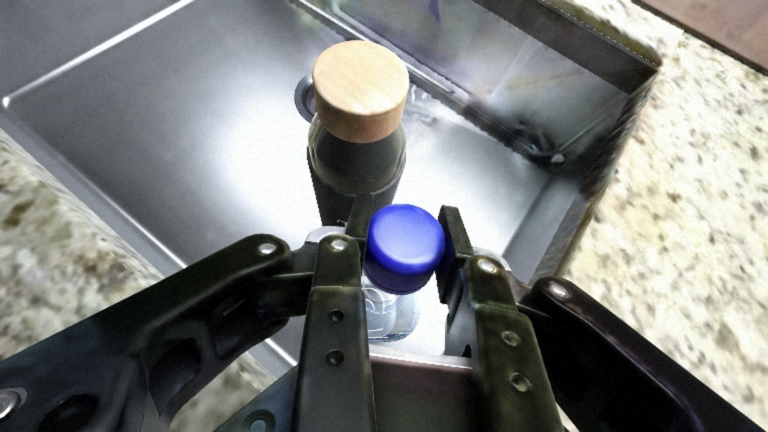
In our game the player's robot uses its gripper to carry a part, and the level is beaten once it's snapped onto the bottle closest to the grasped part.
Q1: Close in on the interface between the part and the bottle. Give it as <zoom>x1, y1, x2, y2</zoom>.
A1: <zoom>330, 220, 470, 360</zoom>
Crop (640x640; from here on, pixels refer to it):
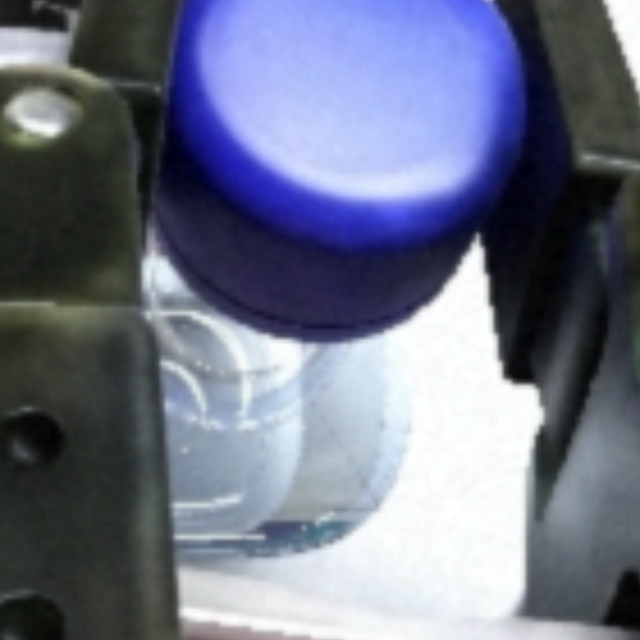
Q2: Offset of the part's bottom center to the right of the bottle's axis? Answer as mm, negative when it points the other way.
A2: 1.4
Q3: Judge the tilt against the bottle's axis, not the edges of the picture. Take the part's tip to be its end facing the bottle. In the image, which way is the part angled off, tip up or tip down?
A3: Tip down
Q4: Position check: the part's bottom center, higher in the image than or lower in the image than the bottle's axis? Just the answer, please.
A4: higher
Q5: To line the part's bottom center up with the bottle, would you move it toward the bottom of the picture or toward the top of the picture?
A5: down
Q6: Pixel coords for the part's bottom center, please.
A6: (310, 180)
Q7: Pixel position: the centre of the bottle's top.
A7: (247, 275)
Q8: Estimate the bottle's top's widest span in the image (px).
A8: 218 px
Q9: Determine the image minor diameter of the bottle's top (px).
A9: 210 px
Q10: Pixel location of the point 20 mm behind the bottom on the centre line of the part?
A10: (347, 73)
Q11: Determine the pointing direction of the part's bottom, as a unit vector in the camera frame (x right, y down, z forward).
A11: [-0.11, 0.55, 0.83]
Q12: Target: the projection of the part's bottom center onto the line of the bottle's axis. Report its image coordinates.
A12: (295, 205)
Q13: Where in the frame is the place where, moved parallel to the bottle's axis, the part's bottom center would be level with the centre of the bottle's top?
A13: (259, 255)
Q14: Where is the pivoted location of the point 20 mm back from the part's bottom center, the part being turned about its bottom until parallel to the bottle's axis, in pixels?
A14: (349, 122)
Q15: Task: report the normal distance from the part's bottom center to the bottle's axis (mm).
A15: 2.8 mm
